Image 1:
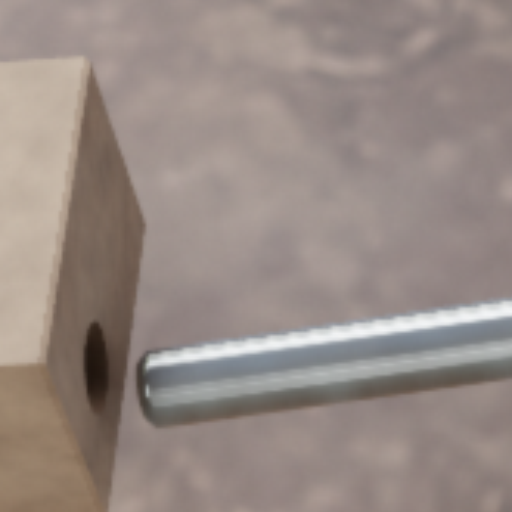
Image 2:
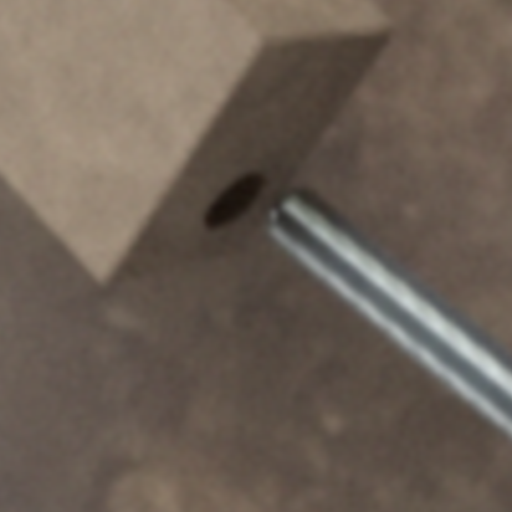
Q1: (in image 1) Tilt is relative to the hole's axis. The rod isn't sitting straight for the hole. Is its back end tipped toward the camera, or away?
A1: Away

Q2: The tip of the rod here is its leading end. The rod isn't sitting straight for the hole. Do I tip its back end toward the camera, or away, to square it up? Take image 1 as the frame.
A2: Toward

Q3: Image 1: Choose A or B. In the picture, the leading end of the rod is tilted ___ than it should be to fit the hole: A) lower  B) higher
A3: A

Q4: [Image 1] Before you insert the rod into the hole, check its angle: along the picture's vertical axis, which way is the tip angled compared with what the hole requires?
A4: Down

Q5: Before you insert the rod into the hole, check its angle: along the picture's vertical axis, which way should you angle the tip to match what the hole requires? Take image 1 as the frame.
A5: Up

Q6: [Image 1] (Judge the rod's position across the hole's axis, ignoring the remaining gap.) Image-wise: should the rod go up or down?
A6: Up

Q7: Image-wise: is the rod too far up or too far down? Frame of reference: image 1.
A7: Too far down

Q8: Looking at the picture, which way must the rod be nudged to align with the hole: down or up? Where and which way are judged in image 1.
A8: Up

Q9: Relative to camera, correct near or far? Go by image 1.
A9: Near

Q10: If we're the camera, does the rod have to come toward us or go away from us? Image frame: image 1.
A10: toward us
